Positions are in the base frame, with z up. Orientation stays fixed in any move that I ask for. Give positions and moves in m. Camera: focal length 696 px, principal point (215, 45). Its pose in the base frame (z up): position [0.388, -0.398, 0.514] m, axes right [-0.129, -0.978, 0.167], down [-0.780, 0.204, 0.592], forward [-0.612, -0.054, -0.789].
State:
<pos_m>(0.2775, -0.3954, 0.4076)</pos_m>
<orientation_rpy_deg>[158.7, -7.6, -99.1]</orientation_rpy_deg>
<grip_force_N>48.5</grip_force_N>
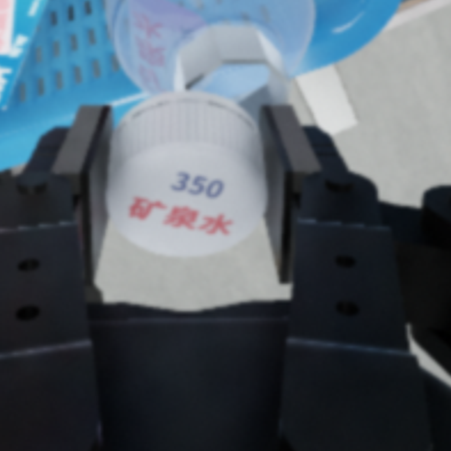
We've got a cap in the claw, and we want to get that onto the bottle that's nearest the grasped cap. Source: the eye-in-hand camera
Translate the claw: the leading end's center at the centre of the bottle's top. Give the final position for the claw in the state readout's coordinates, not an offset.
(0.2756, -0.4090, 0.3945)
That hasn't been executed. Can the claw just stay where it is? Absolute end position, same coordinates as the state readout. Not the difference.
(0.2775, -0.3954, 0.4076)
